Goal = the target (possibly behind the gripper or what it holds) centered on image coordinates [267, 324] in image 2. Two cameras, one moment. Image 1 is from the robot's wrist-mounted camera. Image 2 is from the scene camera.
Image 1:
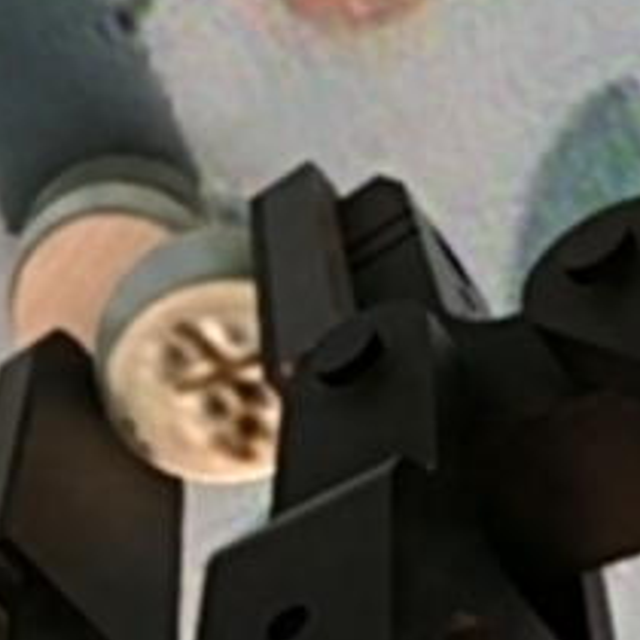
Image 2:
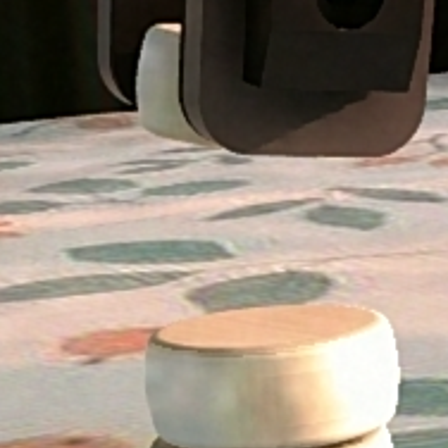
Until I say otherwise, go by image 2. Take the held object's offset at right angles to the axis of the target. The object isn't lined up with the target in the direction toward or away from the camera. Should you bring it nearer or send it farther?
Nearer
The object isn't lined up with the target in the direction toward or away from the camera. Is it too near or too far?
Too far
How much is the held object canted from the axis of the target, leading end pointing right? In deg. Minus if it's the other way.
-11
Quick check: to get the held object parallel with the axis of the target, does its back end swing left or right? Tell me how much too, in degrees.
11 deg left
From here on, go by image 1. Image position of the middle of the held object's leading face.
[219, 330]
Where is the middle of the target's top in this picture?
[112, 308]
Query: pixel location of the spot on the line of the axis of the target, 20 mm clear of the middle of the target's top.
[99, 374]
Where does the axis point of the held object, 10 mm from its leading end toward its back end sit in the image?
[224, 383]
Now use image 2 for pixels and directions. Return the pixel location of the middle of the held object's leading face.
[257, 142]
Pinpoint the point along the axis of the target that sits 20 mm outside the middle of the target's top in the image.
[248, 111]
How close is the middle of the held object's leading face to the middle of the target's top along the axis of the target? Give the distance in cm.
1.6 cm
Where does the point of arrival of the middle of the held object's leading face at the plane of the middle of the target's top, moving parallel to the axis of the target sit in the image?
[271, 303]
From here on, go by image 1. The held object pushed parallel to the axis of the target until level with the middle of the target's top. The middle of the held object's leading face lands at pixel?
[219, 281]
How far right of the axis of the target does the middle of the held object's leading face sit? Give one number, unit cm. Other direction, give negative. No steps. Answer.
1.1
